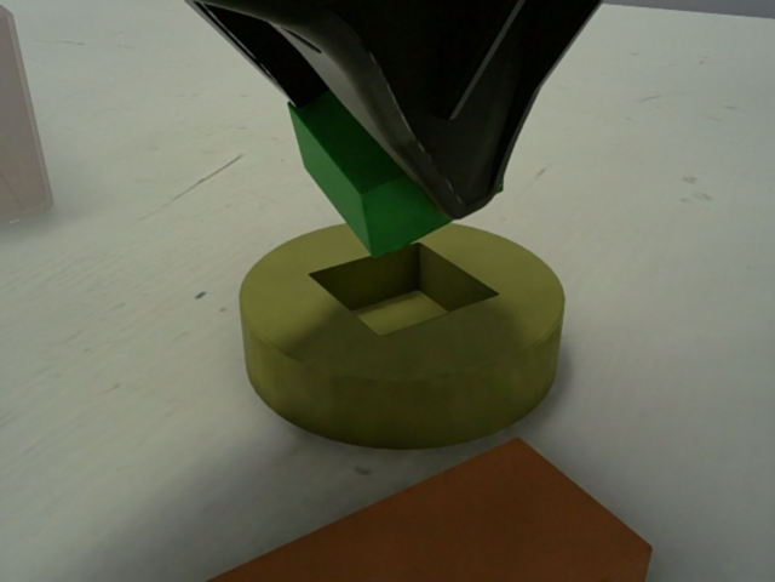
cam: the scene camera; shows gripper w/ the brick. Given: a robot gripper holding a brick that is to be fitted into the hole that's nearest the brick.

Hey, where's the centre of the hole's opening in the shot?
(401, 283)

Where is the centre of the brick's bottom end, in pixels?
(403, 194)

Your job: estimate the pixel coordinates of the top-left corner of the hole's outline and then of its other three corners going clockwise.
(307, 273), (419, 241), (500, 294), (379, 336)

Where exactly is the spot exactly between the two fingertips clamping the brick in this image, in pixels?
(371, 177)

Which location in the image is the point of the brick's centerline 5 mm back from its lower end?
(401, 178)

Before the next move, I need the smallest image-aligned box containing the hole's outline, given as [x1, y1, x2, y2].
[307, 241, 500, 336]

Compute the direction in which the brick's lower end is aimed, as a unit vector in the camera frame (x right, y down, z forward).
[0.11, 0.59, 0.80]

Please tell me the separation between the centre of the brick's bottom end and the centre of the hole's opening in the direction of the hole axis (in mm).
22.7

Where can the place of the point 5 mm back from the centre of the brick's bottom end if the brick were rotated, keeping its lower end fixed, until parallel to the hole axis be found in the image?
(403, 172)

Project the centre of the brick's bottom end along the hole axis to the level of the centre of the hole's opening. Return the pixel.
(402, 284)

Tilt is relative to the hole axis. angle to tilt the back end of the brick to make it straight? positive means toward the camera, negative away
-24.5°

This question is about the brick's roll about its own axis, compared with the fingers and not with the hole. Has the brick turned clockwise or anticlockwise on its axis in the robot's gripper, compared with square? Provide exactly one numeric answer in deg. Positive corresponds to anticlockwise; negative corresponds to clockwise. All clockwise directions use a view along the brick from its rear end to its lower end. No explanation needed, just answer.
-13.3

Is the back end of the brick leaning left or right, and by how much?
Left, 5.8°

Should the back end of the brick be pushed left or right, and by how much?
Right, 5.8°

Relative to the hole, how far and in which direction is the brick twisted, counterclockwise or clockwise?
It's twisted 3.9° clockwise.

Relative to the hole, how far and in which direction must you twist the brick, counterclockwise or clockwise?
Twist it 3.9° counterclockwise.

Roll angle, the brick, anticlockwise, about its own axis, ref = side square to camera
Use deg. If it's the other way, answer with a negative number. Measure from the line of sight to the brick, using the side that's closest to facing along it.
25.2

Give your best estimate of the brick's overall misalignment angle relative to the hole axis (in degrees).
25.2
